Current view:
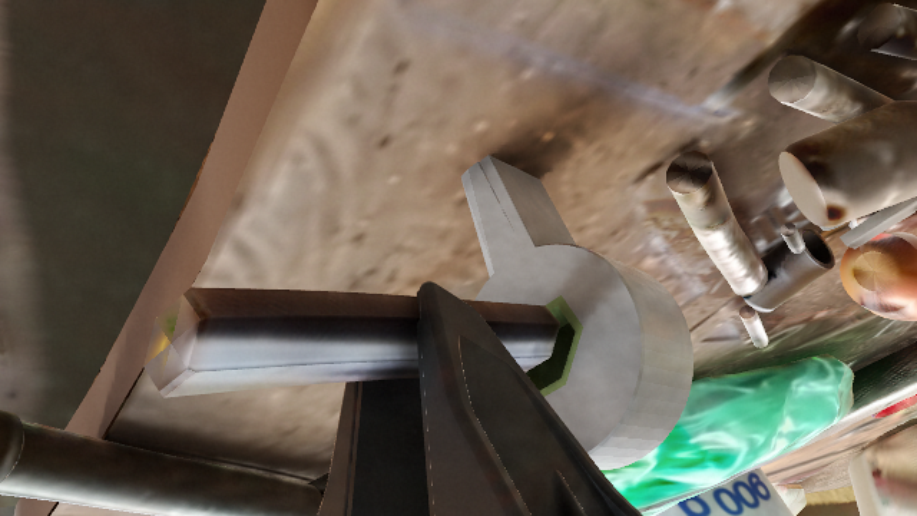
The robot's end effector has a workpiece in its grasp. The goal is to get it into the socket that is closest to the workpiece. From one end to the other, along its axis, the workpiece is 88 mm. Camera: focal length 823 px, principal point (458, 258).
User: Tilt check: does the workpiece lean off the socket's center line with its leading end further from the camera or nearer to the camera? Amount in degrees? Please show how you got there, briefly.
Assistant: If it were straight, the workpiece would be seen about 37° from end-on
It's seen about 31° from end-on
Its rear end leans 37 - 31 = 6° nearer to the camera, so its leading end points further from the camera
Answer: 6 deg further
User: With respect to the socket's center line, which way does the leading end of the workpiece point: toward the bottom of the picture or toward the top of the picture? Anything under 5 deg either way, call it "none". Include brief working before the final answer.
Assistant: Leading end at (538, 339)
50 mm back along its center line: (378, 340)
If it were straight, that would be at (361, 298)
The difference has a component of 37.6 px toward the bottom of the picture
At about 6.16 px/mm, that's 37.6 / 6.16 = 6.1 mm
Its rear end leans asin(6.1 / 50) = 7° that way, so its leading end points toward the top of the picture
Answer: up
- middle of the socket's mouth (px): (542, 352)
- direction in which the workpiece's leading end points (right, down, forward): [0.59, 0.07, 0.80]
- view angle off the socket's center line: 36 deg
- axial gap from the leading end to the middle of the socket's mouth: 2.2 mm
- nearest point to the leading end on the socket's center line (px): (536, 350)
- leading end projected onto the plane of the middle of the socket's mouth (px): (544, 340)
